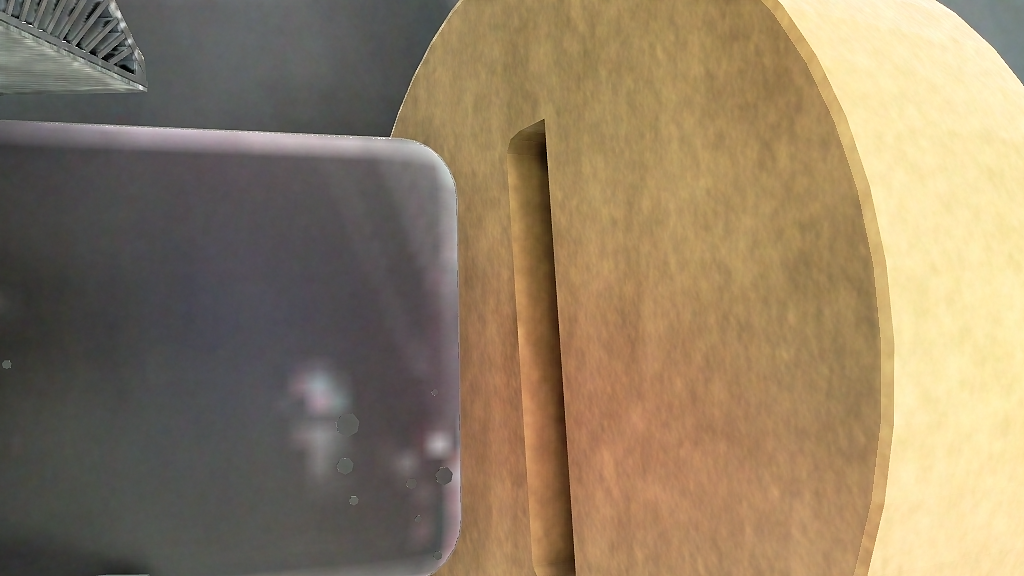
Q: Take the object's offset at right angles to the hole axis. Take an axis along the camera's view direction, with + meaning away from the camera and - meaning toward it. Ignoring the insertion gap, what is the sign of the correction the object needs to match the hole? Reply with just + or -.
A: -
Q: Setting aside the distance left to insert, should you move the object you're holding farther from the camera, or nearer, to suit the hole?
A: Nearer
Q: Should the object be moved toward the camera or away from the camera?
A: toward the camera
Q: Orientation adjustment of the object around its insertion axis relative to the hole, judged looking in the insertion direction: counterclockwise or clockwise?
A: counterclockwise
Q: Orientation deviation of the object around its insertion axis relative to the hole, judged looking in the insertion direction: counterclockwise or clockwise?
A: clockwise
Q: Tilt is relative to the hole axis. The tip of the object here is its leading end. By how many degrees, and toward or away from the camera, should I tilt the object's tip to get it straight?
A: 11.8 degrees, away from the camera.
